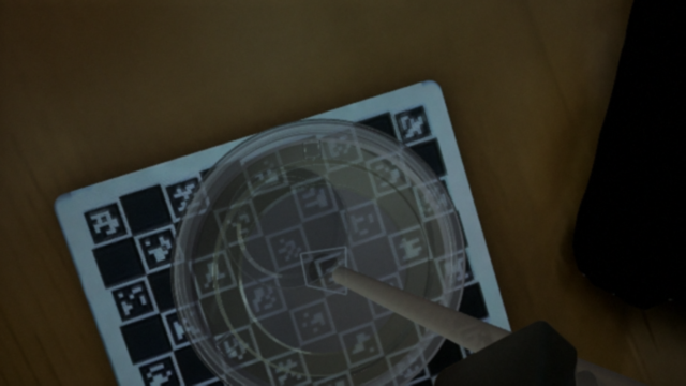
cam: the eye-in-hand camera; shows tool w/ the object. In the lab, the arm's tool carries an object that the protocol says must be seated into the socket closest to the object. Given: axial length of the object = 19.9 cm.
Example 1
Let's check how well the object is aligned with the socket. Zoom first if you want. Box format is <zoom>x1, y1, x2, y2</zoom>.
<zoom>290, 220, 400, 330</zoom>
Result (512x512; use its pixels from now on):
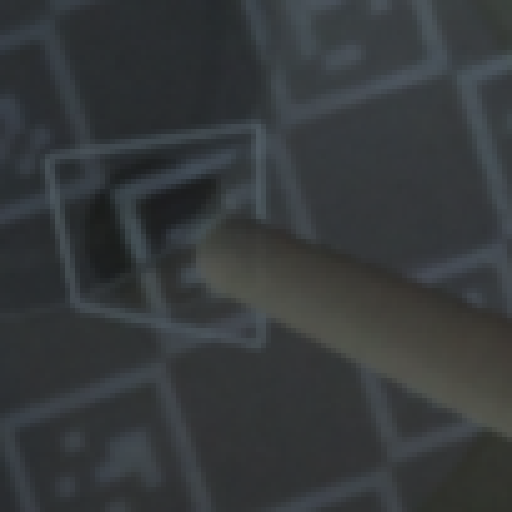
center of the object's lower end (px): (236, 255)
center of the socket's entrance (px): (183, 232)
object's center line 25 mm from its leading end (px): (323, 294)
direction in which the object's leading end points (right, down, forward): [-0.23, 0.01, 0.97]
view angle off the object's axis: 14 degrees
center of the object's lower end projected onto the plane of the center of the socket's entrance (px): (231, 249)
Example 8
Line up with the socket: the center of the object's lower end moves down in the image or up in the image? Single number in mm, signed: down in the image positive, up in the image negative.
-1.3
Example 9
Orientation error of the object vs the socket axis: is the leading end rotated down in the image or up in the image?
down
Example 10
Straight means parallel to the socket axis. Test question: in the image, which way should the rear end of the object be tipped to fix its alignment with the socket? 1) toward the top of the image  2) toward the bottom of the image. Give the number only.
2
